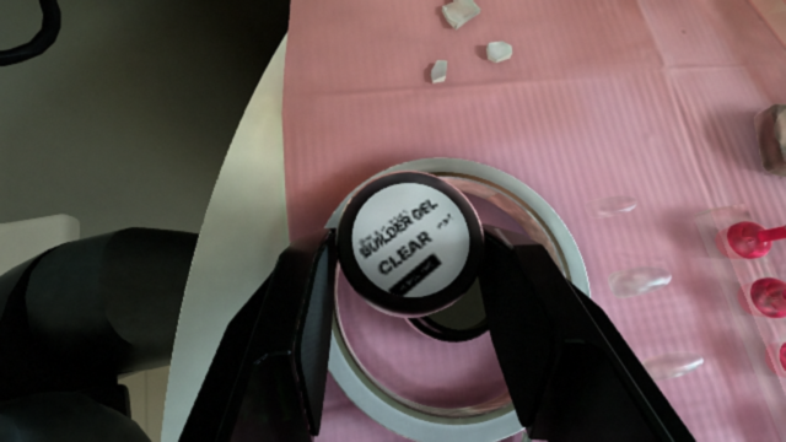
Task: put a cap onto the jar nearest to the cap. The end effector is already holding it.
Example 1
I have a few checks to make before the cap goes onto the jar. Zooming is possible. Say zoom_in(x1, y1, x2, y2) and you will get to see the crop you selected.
zoom_in(190, 52, 580, 442)
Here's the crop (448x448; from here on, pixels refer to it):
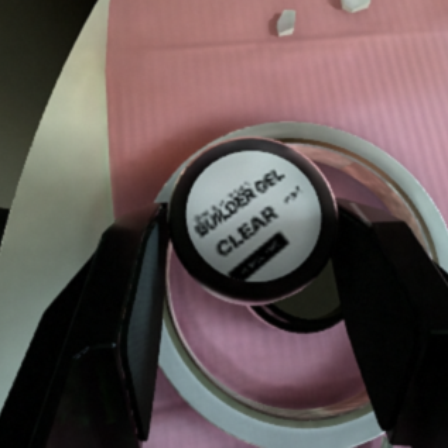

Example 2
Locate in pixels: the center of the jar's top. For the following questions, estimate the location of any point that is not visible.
(309, 259)

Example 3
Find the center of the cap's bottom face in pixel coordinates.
(249, 228)

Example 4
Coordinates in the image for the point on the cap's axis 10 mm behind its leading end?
(252, 219)

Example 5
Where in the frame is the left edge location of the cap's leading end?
(174, 228)

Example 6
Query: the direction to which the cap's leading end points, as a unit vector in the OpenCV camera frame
[-0.03, 0.29, 0.96]

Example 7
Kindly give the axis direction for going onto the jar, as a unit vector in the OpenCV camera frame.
[-0.04, 0.28, 0.96]

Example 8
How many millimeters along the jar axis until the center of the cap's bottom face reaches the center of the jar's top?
Hard to tell from nearly end-on: roughly 0 to 10 mm. A side view would settle it.

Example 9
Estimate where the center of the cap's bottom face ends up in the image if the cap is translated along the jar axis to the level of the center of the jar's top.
(248, 232)

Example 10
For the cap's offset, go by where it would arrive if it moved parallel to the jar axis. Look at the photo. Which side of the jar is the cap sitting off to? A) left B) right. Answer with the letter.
A

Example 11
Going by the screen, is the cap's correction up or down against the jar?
The correction is down on the screen.

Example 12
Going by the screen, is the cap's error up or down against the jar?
The error is up on the screen.

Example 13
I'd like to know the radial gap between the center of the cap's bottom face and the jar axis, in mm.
17.2
